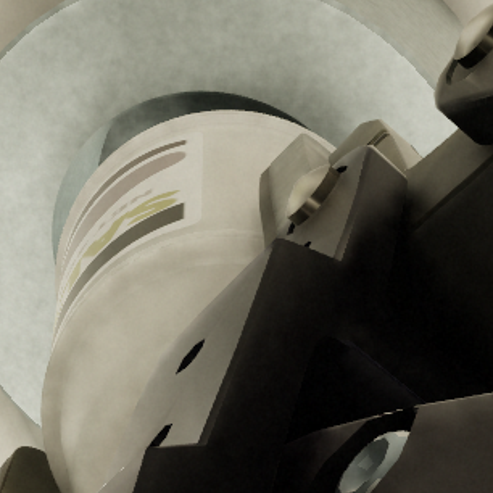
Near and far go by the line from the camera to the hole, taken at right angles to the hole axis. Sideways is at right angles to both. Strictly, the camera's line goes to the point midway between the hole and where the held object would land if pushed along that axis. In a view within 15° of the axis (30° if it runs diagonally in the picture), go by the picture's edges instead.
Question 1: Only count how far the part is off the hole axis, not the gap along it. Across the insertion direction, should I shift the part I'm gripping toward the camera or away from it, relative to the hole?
I should shift it away from the camera.

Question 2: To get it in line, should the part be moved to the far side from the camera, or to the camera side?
To the far side from the camera, 2.8 mm.

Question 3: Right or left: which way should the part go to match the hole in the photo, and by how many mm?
Left, 3.8 mm

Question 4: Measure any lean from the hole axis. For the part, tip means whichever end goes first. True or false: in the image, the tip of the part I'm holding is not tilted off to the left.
False

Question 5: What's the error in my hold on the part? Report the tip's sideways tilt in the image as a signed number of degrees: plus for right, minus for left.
-8°

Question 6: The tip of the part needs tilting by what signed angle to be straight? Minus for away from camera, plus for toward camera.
+10°

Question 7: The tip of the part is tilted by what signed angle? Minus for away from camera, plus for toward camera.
-10°

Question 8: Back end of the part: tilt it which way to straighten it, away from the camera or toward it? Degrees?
Away from the camera, 10°
